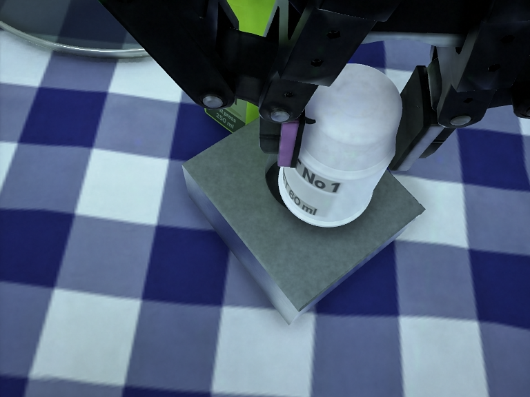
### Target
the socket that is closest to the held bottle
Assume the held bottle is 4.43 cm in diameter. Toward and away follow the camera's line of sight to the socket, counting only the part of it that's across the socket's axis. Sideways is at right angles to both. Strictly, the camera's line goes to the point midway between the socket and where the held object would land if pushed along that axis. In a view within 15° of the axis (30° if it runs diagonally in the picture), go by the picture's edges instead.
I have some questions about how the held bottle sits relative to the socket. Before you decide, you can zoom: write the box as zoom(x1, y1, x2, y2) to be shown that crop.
zoom(190, 30, 490, 330)
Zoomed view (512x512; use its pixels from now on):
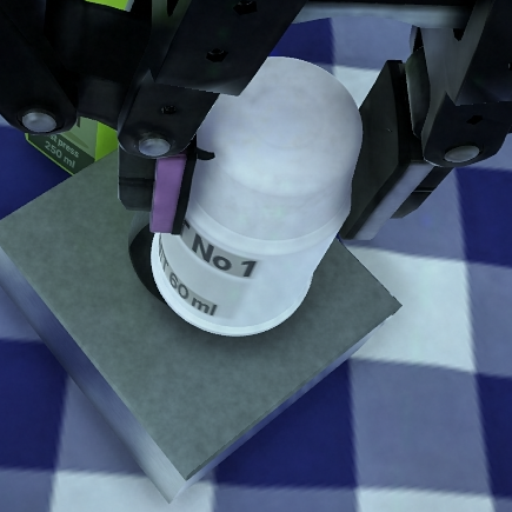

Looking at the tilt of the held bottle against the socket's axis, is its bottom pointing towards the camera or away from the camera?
Away

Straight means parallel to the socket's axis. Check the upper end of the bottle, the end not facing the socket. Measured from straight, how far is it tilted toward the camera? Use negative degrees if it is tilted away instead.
4.6°

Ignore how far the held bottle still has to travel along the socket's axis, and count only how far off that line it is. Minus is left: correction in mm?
-7.9 mm

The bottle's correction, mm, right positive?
-7.9 mm

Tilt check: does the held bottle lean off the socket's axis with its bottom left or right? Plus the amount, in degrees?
1.0° right

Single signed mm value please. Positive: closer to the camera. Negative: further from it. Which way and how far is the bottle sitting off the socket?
5.2

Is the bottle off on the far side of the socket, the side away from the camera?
No

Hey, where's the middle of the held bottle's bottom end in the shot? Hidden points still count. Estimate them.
(231, 259)

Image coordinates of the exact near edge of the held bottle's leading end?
(205, 331)

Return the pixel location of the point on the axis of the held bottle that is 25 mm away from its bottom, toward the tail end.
(246, 220)

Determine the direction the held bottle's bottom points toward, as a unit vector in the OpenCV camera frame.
[-0.02, 0.35, 0.94]

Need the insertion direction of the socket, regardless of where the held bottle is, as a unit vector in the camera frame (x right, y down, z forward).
[-0.06, 0.41, 0.91]

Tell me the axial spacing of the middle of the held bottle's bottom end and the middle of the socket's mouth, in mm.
6.0

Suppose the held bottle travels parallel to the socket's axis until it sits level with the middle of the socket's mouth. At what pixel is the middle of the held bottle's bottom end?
(227, 269)

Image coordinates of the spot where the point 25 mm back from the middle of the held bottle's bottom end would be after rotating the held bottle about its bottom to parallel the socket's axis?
(250, 213)

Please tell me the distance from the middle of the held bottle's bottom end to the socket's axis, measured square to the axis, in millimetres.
9.4

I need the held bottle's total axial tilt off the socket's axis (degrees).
4.7
